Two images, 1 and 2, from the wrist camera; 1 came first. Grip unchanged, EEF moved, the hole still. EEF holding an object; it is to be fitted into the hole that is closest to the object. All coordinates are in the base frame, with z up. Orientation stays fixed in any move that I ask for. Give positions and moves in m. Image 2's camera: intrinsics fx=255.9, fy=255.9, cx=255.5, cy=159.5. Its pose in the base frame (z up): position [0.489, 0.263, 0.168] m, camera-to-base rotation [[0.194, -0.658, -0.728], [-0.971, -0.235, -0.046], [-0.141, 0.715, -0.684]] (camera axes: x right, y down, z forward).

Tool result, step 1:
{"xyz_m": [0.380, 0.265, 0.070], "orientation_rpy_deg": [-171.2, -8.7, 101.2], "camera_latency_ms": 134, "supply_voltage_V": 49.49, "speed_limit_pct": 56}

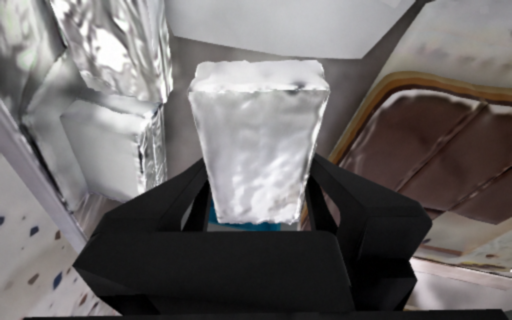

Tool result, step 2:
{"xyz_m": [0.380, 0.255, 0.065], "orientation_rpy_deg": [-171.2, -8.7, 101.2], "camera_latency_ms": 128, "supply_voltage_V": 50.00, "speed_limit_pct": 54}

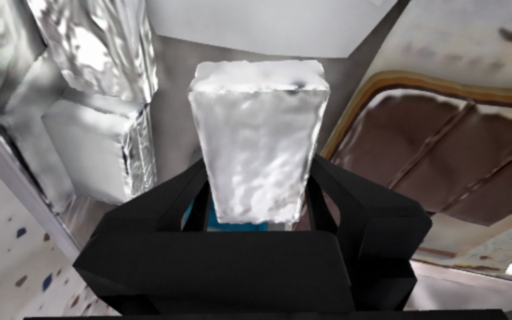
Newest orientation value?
[-171.2, -8.7, 101.2]

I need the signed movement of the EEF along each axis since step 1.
[0.000, -0.010, -0.005]

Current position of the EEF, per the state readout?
[0.380, 0.255, 0.065]
